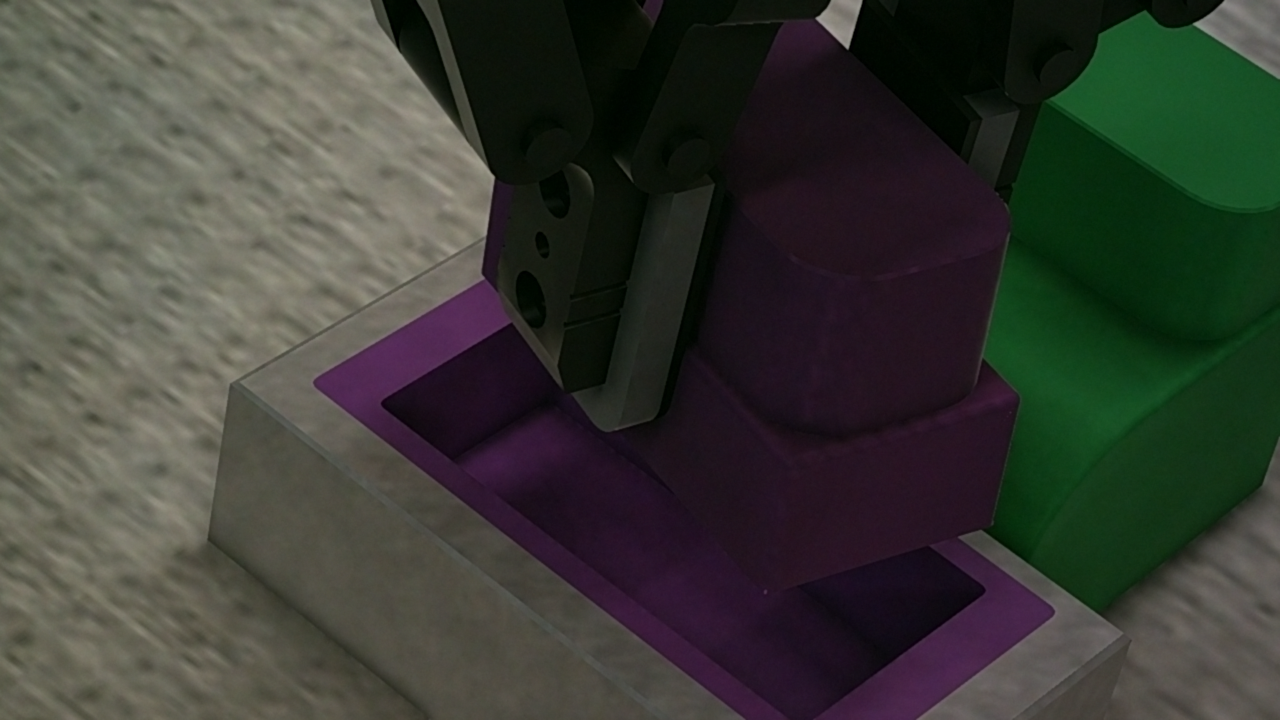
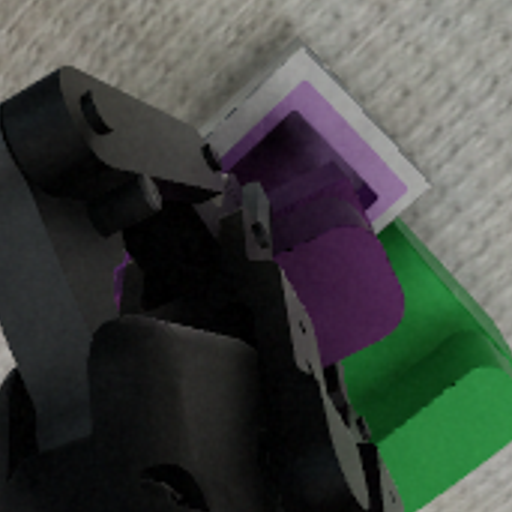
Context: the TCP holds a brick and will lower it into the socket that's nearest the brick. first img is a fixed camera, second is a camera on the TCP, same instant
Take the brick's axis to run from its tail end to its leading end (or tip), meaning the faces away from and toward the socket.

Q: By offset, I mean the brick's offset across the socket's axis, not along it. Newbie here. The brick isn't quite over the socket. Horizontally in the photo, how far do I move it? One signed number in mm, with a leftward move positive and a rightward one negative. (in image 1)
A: +3 mm

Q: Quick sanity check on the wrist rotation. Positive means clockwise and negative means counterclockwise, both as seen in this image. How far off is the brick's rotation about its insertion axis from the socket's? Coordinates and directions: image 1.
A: 17°

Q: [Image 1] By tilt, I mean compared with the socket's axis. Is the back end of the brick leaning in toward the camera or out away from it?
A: away

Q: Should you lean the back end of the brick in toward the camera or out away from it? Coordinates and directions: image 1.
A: toward

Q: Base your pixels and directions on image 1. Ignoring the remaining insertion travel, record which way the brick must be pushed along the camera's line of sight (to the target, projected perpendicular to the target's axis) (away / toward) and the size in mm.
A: Toward, 1 mm

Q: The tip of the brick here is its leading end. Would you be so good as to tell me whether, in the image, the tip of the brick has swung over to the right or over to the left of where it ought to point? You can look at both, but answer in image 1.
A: It has swung 3° over to the right.

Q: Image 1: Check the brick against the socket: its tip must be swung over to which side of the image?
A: Left

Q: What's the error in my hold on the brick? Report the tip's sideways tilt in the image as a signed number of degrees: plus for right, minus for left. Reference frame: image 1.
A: 3°
